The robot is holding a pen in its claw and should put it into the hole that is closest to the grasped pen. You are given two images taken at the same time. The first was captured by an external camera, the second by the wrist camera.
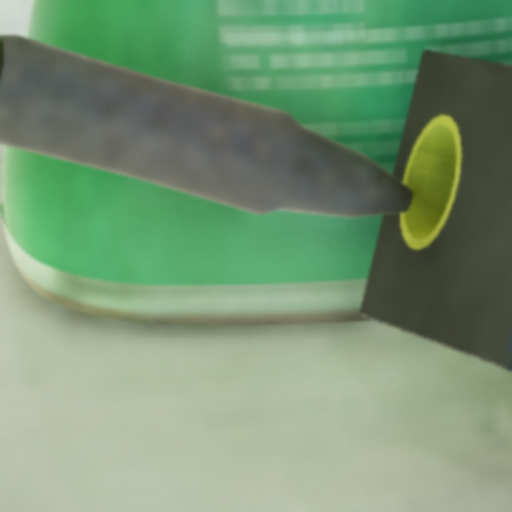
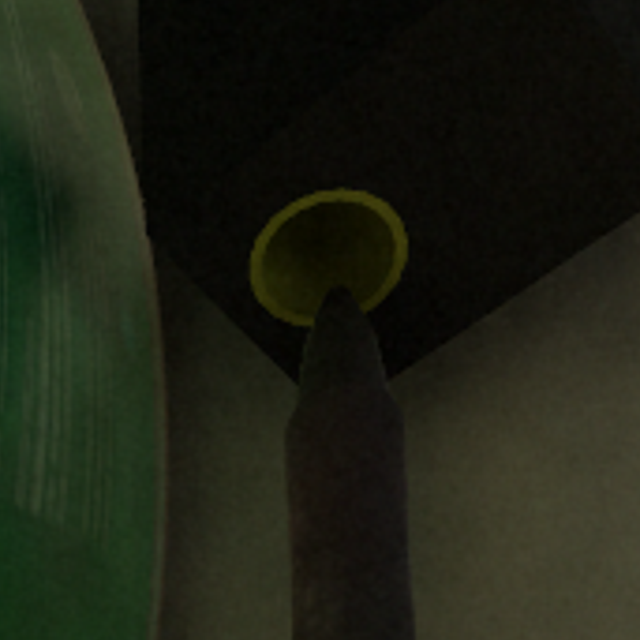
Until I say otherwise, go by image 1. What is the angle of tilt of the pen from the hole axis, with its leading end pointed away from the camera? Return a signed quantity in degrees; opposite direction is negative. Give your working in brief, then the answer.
If it were straight, the pen would be seen about 67° from end-on
It's seen about 67° from end-on
Its back end leans 67 - 67 = 0°
Final answer: 0
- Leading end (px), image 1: [407, 200]
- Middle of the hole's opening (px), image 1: [430, 182]
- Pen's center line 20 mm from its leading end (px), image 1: [235, 153]
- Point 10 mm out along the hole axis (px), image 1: [344, 161]
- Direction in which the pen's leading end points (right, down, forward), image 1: [0.90, 0.25, 0.37]
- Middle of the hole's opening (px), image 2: [327, 260]
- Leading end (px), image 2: [337, 297]
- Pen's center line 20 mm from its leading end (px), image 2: [345, 472]
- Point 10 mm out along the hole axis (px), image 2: [333, 350]
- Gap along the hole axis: 1.8 mm
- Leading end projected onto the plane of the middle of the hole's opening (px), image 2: [336, 281]
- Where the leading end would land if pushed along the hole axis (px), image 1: [422, 204]
